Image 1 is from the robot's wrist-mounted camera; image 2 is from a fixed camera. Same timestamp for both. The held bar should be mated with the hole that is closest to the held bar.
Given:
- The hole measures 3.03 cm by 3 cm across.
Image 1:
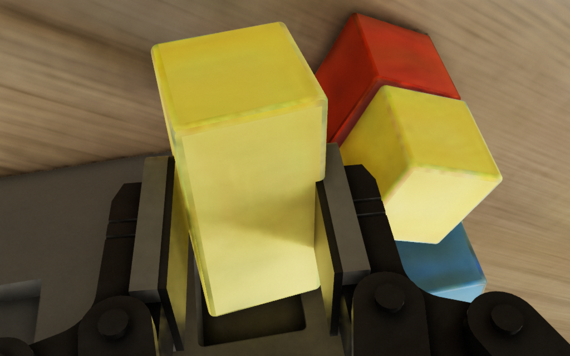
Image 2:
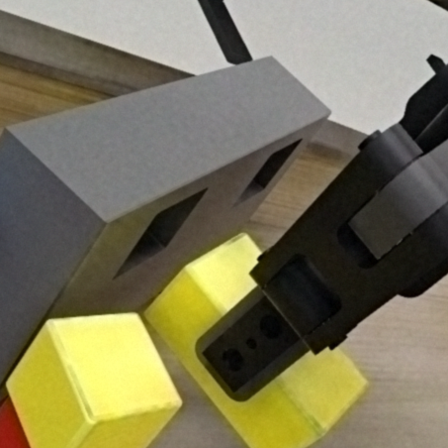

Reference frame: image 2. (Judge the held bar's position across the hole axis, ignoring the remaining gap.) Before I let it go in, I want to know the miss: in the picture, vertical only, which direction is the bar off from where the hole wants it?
Down
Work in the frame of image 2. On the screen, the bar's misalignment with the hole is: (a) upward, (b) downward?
(b) downward
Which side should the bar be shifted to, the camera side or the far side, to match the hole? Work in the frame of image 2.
The far side, 2.9 mm.
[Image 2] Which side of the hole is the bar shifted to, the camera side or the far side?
The camera side, 2.9 mm.
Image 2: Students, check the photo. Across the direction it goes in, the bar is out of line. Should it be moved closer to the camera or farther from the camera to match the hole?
Farther
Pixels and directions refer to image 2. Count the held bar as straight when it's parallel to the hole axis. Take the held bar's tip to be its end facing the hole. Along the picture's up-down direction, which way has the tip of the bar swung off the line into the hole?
Upward
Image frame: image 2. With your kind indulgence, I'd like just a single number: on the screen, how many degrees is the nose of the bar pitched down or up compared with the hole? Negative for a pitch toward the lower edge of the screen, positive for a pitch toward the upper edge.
+7°
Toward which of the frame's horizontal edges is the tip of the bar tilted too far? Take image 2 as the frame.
Toward the top edge
